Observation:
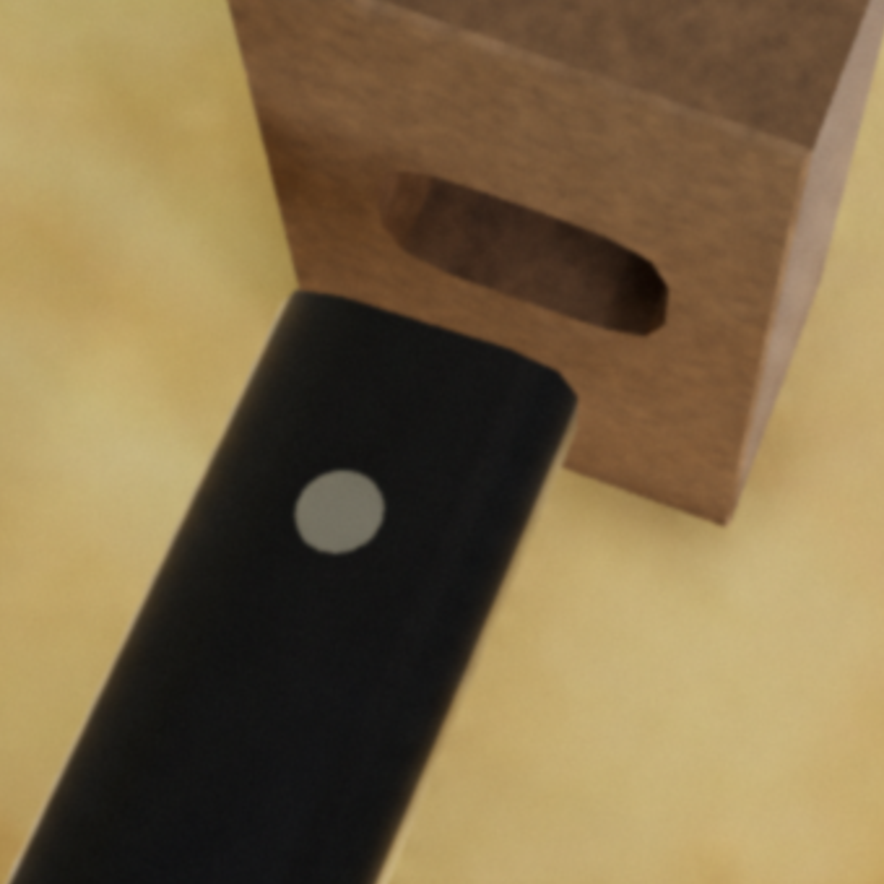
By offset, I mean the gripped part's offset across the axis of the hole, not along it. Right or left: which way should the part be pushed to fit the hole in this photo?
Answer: It should be pushed to the right.

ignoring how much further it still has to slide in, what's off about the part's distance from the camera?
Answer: it's too close

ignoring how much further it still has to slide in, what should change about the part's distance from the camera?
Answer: make it farther
